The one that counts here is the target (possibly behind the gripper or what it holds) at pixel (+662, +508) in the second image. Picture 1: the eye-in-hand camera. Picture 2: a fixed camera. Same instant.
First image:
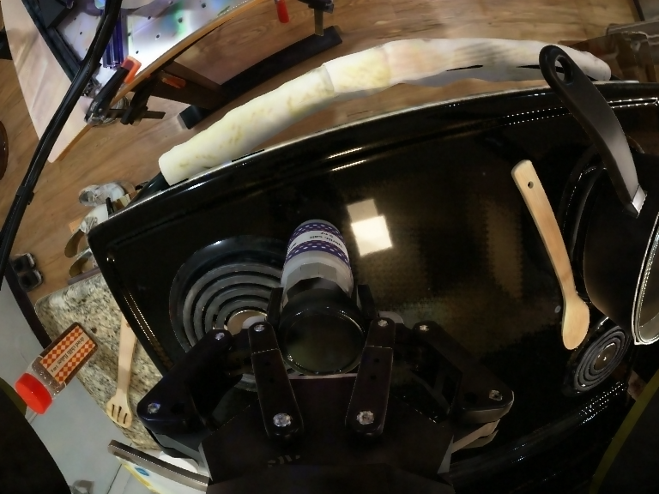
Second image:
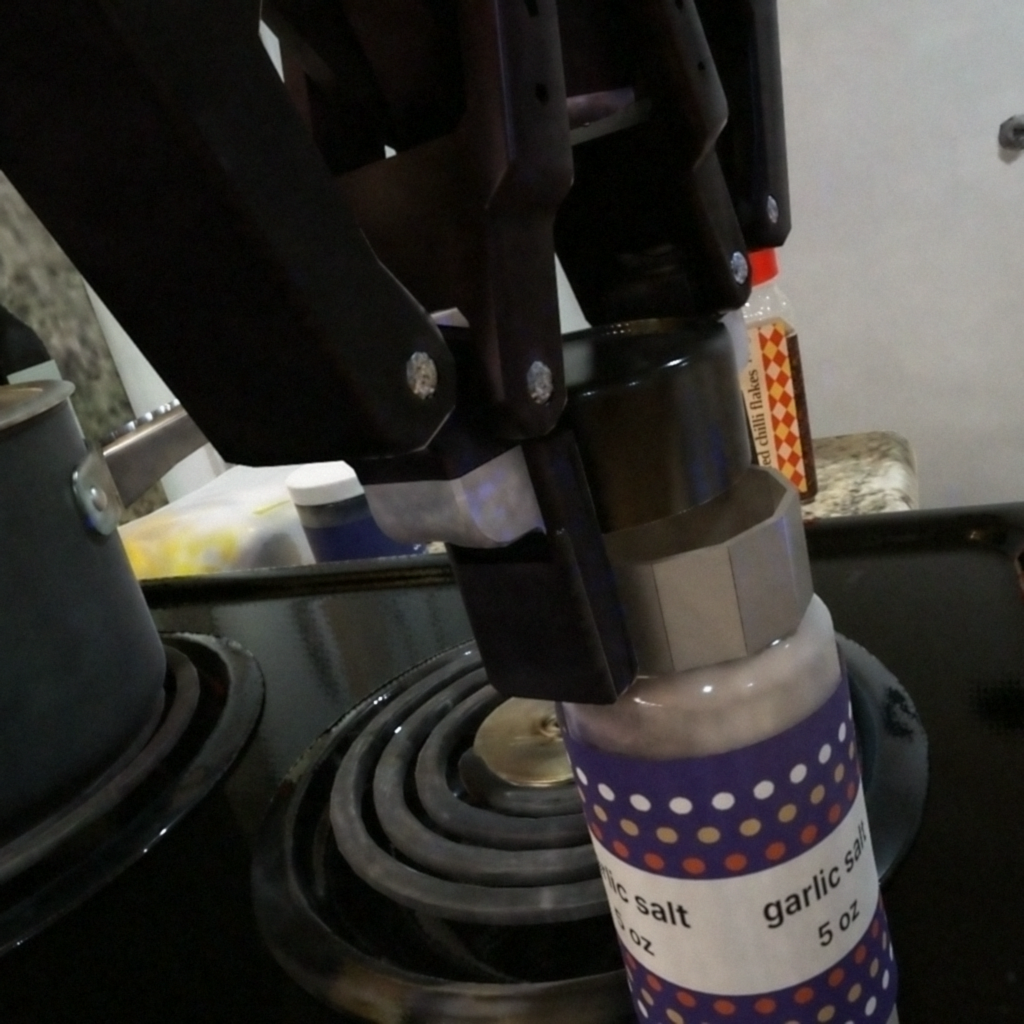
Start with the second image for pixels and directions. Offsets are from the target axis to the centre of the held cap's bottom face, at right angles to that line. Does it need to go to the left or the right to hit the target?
right

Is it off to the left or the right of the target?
left

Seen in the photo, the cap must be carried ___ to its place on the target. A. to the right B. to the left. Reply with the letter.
A

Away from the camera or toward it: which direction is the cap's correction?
Toward the camera.

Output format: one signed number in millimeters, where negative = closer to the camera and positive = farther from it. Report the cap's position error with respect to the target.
2
